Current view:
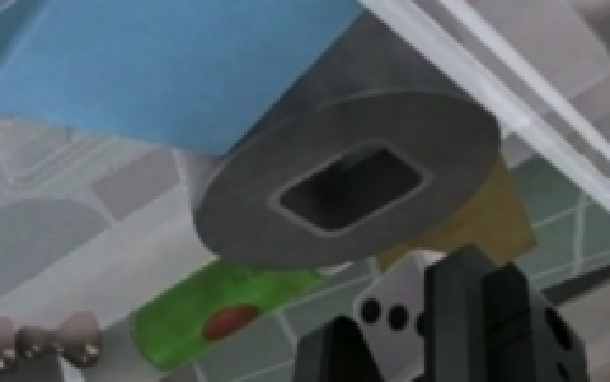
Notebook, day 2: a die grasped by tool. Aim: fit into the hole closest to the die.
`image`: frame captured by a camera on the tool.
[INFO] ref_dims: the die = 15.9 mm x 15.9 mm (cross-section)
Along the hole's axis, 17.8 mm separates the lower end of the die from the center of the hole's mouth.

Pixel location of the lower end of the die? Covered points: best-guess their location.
x=410, y=278
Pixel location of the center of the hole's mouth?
x=351, y=189
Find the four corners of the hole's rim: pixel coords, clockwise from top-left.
x=270, y=199, x=374, y=139, x=429, y=180, x=332, y=235
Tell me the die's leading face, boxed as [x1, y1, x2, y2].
[343, 241, 476, 312]
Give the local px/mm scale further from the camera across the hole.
3.2
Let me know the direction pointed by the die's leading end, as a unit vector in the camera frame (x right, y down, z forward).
[-0.40, -0.82, 0.42]
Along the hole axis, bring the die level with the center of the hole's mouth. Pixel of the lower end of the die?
x=375, y=180
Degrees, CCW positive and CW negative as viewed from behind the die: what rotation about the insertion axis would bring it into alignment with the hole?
-15°
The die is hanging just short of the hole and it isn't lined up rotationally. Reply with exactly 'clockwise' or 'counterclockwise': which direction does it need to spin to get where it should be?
clockwise
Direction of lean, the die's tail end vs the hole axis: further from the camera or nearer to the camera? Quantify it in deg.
Nearer, 1 deg
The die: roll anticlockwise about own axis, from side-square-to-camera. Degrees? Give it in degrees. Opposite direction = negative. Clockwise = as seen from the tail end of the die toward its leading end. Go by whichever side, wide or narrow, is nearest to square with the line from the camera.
31
